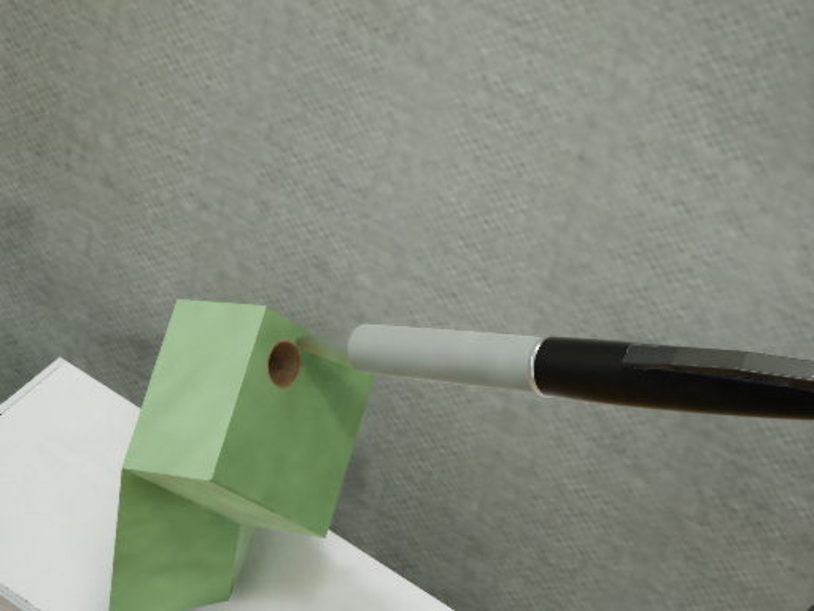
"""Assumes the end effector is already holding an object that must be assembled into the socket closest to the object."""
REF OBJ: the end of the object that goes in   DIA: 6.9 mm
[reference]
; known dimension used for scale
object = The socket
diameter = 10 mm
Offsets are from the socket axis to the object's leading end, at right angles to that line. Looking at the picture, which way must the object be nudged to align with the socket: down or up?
Down
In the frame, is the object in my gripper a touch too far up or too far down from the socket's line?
up
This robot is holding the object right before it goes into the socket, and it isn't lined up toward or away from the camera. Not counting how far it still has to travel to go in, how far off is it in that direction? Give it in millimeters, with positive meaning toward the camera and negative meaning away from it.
-1.2 mm
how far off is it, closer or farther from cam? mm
farther, 1.2 mm
